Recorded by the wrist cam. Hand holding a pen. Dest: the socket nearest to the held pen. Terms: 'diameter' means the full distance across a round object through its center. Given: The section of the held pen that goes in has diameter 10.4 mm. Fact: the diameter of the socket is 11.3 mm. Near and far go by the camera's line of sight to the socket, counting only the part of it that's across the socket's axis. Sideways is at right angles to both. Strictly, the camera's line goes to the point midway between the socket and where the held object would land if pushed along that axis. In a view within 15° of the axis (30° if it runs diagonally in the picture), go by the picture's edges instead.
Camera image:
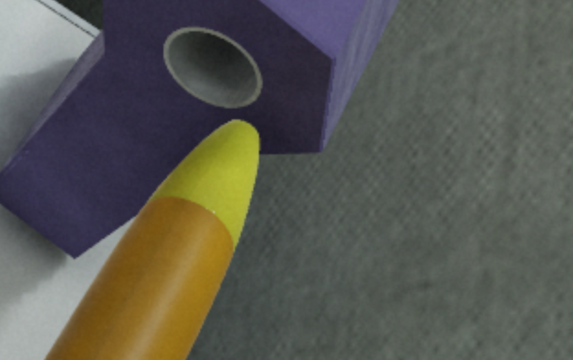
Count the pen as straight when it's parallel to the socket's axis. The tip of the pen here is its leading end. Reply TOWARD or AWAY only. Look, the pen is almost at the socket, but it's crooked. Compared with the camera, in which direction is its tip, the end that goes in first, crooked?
AWAY
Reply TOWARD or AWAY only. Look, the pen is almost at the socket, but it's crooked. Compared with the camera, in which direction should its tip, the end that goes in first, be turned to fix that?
TOWARD
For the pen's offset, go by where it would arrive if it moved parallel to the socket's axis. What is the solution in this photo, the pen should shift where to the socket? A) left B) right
A
